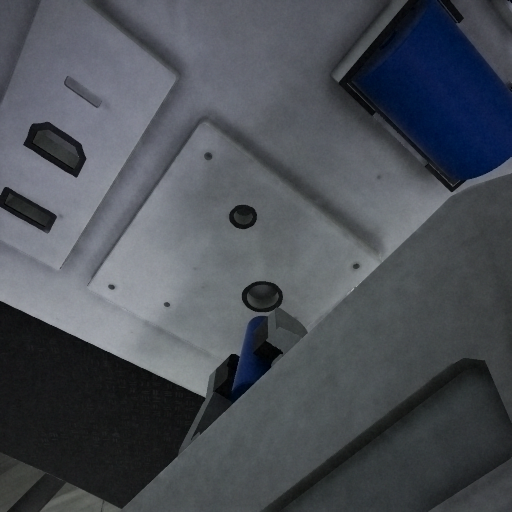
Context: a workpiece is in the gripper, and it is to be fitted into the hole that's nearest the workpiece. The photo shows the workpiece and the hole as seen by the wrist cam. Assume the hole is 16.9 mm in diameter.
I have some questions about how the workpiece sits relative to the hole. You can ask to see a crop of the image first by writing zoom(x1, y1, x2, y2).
zoom(120, 200, 350, 430)
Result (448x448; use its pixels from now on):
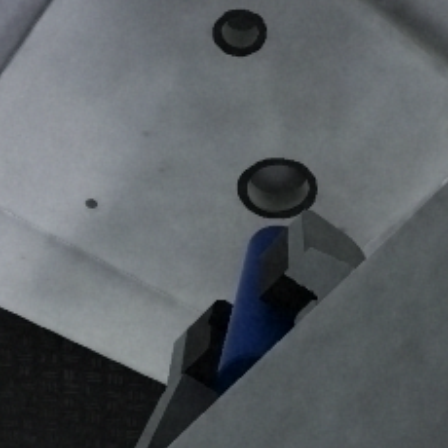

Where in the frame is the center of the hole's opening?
(278, 189)

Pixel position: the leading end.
(278, 253)

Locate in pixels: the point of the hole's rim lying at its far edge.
(278, 213)

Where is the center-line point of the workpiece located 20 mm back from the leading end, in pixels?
(271, 299)

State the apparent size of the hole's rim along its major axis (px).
62

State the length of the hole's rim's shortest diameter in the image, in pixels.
48

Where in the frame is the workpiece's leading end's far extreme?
(278, 281)

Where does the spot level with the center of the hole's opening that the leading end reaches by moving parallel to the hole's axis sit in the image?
(278, 189)

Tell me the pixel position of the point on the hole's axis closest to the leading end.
(278, 253)

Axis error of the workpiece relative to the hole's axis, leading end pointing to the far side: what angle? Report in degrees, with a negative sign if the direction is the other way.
+15

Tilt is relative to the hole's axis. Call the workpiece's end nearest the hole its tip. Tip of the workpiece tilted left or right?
Right

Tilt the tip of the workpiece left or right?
Left

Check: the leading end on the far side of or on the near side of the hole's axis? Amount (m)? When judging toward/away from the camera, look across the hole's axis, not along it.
0.0001 m to the far side
